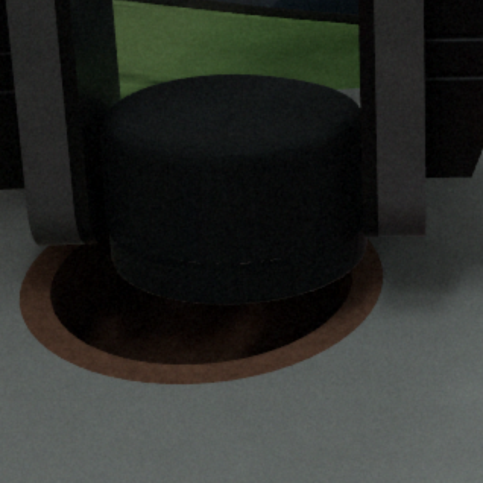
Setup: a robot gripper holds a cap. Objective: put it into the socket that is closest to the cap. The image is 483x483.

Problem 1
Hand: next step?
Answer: Tilt the cap's tail end 7° to the near side, pivoting on its leading end. Move the cap 4.6 mm left. Then guide it straight in.
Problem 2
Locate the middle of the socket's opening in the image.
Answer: (202, 277)
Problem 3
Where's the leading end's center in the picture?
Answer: (240, 253)
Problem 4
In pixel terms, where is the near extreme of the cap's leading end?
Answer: (246, 309)
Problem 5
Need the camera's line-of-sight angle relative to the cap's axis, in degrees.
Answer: 66
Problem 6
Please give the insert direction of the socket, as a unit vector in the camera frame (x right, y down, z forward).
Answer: [0.03, 0.87, 0.48]
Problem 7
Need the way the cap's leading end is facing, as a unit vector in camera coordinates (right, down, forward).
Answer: [0.02, 0.93, 0.38]
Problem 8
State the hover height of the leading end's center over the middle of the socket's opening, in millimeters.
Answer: 3.5
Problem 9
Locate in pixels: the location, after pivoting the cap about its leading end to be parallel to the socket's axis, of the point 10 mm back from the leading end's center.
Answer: (235, 176)
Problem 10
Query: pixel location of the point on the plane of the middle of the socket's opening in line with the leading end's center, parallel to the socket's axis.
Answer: (242, 279)
